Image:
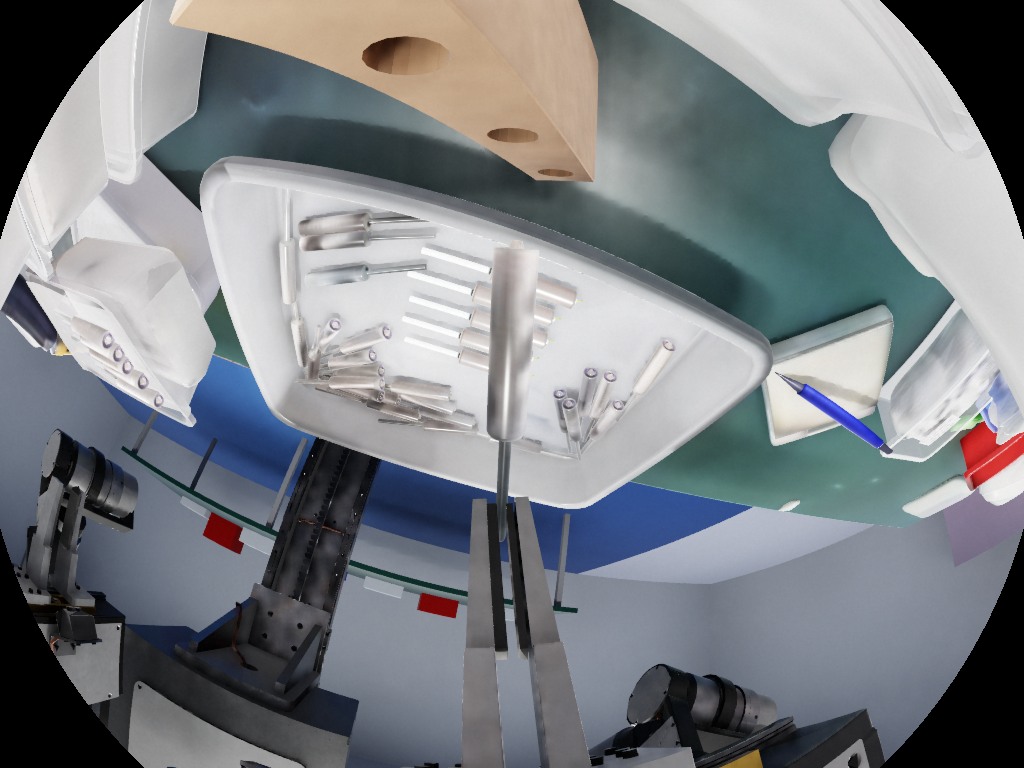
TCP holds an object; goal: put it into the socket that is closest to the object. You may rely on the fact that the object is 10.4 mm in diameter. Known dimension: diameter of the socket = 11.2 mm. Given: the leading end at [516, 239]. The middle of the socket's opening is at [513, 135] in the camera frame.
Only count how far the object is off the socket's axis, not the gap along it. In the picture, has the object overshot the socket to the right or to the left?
It has overshot to the right.

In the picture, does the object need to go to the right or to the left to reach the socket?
It needs to go to the left.

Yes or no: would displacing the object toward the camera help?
Yes

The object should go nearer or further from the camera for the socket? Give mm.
Nearer, 4.4 mm.

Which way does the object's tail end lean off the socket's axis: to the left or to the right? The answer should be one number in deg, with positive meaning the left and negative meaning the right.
0

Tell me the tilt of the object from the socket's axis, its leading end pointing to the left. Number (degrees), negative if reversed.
0

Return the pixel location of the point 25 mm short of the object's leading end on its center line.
[510, 344]

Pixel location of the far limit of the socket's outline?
[513, 142]

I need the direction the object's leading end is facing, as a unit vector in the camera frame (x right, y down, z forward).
[0.06, -0.93, -0.37]

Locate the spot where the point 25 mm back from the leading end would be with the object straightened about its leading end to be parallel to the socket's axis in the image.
[511, 344]

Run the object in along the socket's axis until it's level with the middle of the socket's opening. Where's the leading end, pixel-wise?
[522, 141]

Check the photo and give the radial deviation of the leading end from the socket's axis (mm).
4.8
